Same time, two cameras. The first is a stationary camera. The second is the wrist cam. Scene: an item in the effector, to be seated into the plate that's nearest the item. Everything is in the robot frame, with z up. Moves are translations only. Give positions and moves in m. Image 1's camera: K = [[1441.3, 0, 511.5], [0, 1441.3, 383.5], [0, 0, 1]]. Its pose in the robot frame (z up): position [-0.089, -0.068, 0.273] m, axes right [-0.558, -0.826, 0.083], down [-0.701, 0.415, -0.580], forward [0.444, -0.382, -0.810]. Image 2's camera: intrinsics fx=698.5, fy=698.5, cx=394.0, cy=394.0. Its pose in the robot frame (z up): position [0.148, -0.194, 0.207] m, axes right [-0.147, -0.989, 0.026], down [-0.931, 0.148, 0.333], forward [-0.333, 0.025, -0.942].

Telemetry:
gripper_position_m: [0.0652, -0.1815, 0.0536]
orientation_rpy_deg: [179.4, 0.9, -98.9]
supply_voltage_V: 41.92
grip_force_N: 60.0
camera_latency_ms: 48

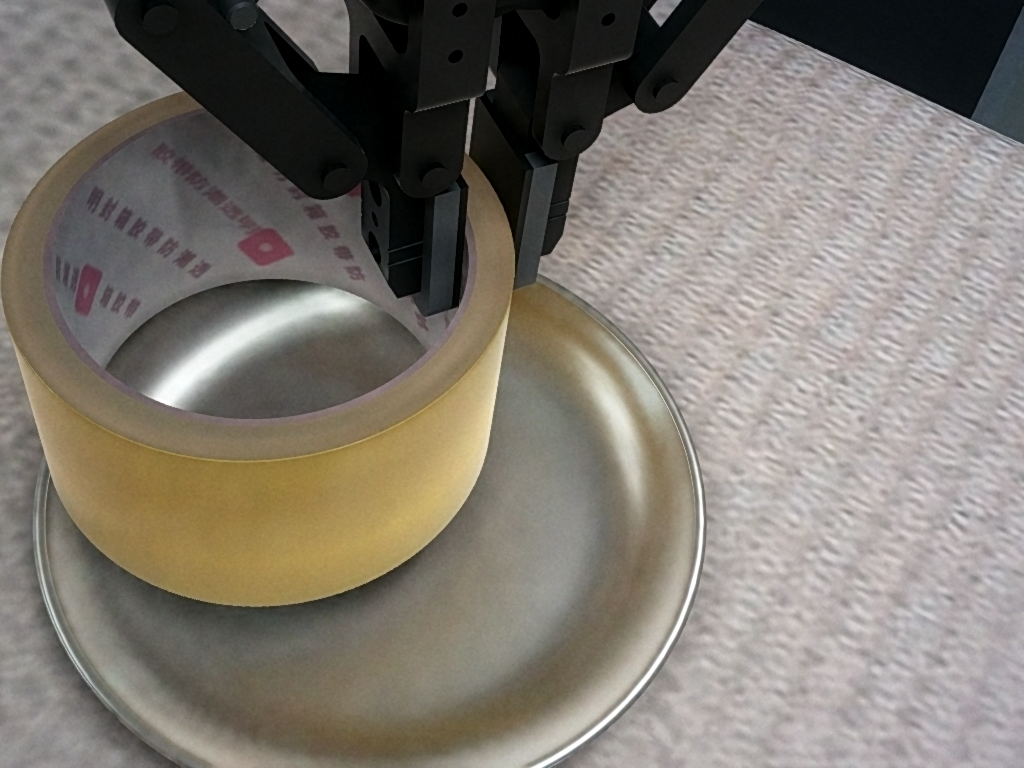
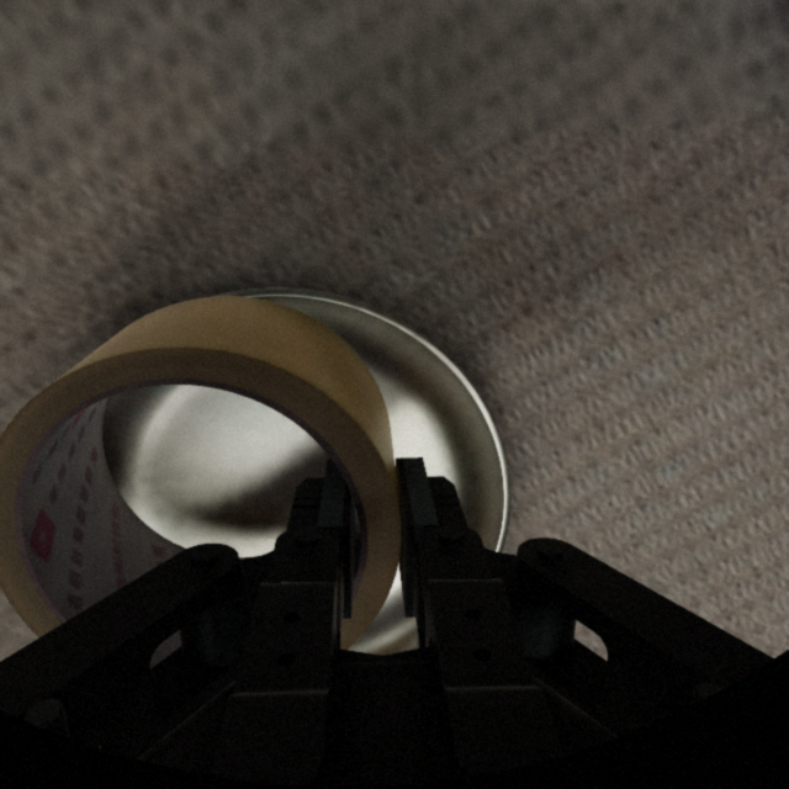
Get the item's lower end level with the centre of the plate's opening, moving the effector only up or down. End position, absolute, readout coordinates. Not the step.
[0.0652, -0.1815, 0.0504]
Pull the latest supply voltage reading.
41.92 V
